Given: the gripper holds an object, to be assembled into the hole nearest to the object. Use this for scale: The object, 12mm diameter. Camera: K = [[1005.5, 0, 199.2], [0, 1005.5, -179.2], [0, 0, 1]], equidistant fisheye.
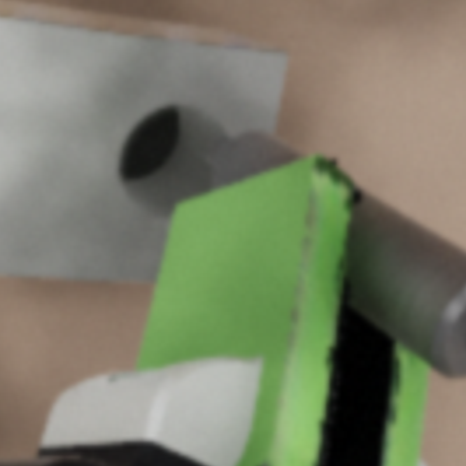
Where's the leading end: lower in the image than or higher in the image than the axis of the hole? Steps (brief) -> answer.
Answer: Leading end at (218, 147), hole at (176, 162)
Gap along the axis ≈ 4.9 mm
Pushed straight in, it lands at (205, 140)
Its miss has a component of 19.3 px up in the image
Scale that way ≈ 6.34 px/mm
Offset = 19.3 / 6.34 = 3.0 mm
Answer: Higher
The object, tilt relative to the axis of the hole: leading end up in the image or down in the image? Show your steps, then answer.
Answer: Leading end at (218, 147)
50 mm back along its center line: (426, 292)
If it were straight, that would be at (416, 259)
The difference has a component of 36.3 px down in the image
At about 8.6 px/mm, that's 36.3 / 8.6 = 4.2 mm
Its back end leans asin(4.2 / 50) = 5° that way, so its leading end points up in the image
Answer: Up
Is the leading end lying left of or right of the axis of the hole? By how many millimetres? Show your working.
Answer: Leading end at (218, 147), hole at (176, 162)
Gap along the axis ≈ 4.9 mm
Pushed straight in, it lands at (205, 140)
Its miss has a component of 28.9 px right
Scale that way ≈ 6.23 px/mm
Offset = 28.9 / 6.23 = 4.6 mm
Answer: 4.6 mm right
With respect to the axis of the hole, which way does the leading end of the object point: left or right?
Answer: Left
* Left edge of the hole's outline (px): (119, 168)
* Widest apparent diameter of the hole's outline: 119 px
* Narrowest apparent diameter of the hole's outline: 106 px
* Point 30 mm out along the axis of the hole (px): (267, 224)
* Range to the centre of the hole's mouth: 15.2 cm
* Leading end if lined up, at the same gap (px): (189, 171)
